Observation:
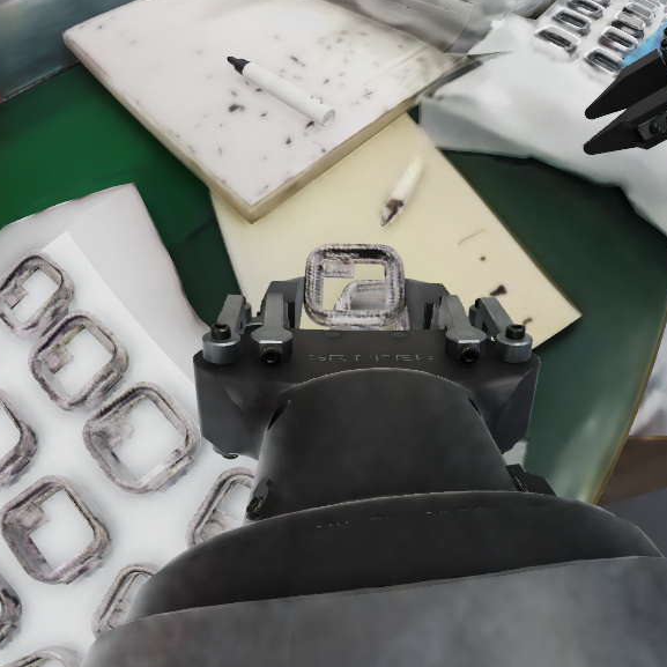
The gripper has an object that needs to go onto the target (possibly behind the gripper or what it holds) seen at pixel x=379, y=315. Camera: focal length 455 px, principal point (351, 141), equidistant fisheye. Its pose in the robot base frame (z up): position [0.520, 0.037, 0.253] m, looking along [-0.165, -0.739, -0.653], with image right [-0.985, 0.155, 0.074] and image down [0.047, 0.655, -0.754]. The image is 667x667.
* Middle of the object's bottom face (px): (354, 289)
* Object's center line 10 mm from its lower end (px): (355, 280)
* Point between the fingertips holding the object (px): (354, 283)
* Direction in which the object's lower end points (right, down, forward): [-0.04, 0.71, 0.70]
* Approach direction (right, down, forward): [-0.07, 0.75, 0.65]
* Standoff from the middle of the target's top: 26.6 mm
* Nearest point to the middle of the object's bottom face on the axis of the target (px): (386, 291)
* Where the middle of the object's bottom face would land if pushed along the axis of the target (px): (350, 313)
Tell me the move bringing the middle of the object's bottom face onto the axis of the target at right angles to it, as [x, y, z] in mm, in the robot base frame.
[-15.7, 3.4, 0.0]
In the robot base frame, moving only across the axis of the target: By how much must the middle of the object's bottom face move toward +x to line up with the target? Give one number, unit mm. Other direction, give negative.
-15.7
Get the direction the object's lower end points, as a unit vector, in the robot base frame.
[-0.05, -0.06, -1.00]
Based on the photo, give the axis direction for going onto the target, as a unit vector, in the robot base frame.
[0.00, 0.00, -1.00]
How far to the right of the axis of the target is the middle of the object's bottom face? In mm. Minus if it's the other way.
-15.9
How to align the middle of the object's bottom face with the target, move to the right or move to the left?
Right
